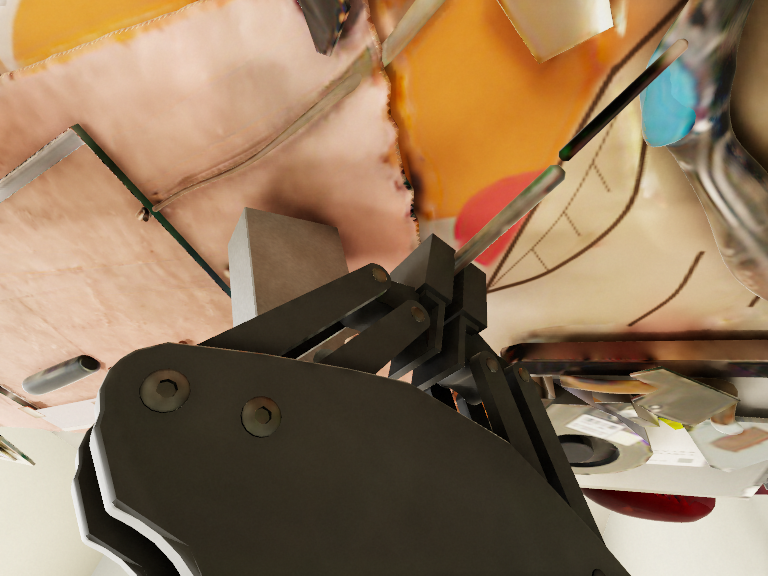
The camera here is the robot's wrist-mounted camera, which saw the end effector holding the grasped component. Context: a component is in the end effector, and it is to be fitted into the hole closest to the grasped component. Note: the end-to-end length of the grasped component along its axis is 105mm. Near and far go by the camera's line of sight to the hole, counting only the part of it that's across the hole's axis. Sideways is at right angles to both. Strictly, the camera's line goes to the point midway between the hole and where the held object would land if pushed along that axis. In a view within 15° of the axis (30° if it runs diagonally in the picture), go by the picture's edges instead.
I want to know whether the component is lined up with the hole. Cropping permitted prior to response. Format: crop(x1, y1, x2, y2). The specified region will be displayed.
crop(280, 310, 380, 410)
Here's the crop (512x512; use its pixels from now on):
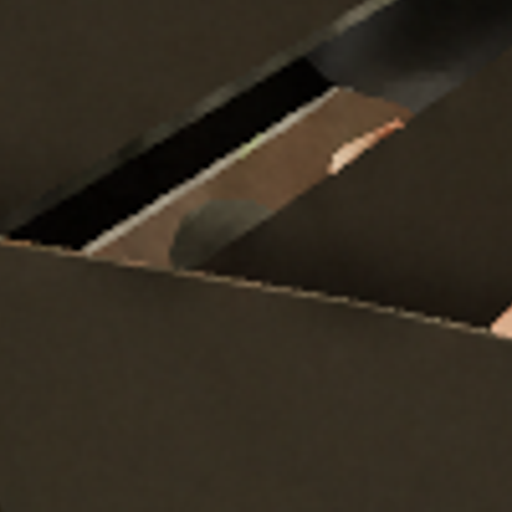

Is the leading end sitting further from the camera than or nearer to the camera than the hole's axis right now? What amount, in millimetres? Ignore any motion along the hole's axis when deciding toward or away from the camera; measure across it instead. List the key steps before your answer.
Leading end at (382,213), hole at (246,270)
Gap along the axis ≈ 11.3 mm
Pushed straight in, it lands at (299,291)
Its miss has a component of 24.4 px further from the camera
Scale that way ≈ 12.47 px/mm
Offset = 24.4 / 12.47 = 2.0 mm
Answer: 2.0 mm further

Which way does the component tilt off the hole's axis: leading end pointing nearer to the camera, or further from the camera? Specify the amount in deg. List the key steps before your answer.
Leading end at (382,213)
10 mm back along its center line: (475,127)
If it were straight, that would be at (464,136)
The difference has a component of 15.3 px further from the camera
At about 12.17 px/mm, that's 15.3 / 12.17 = 1.3 mm
Its tail end leans asin(1.3 / 10) = 7° that way, so its leading end points nearer to the camera
Answer: 7° nearer

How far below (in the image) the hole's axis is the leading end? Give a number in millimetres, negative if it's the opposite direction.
3.4

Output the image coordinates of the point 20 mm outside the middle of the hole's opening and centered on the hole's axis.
(396,121)

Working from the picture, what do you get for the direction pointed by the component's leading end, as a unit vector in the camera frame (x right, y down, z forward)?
[-0.59, 0.60, 0.54]

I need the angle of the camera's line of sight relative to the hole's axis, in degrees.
37

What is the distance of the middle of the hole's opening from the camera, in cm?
13.3 cm
